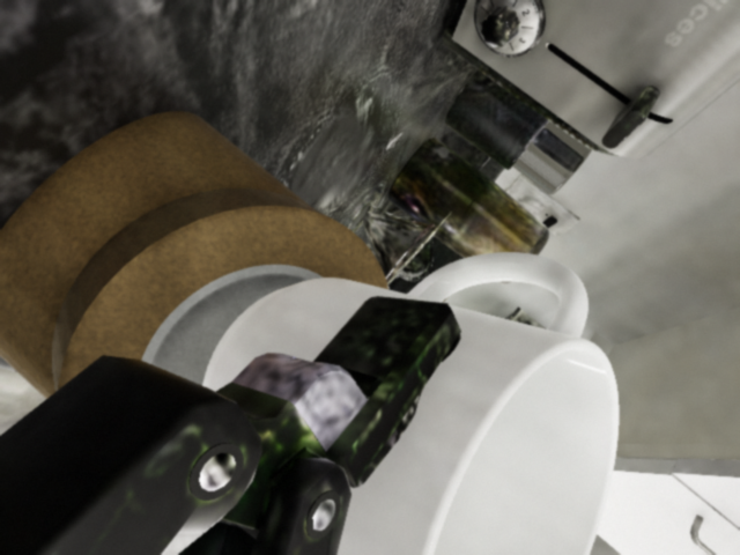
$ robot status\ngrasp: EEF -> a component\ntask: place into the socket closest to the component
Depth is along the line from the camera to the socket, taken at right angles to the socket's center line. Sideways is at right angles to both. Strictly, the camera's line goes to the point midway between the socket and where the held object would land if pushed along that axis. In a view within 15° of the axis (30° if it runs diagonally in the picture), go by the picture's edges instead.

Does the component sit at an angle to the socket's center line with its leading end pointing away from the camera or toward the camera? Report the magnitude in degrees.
6° away
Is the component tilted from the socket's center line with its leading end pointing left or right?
left
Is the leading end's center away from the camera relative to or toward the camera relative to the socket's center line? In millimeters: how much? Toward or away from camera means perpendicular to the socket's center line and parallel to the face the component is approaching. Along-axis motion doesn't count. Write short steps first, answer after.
Leading end at (294, 379), socket at (259, 370)
Gap along the axis ≈ 17.7 mm
Pushed straight in, it lands at (273, 354)
Its miss has a component of 3.6 px toward the camera
Scale that way ≈ 2.06 px/mm
Offset = 3.6 / 2.06 = 1.7 mm
Final answer: 1.7 mm toward
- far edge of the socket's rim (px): (303, 423)
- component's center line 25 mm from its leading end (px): (340, 405)
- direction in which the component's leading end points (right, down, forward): [-0.67, -0.17, 0.72]
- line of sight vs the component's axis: 40°
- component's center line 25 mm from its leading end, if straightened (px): (331, 422)
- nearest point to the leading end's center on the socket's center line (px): (279, 396)
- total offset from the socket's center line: 7.7 mm
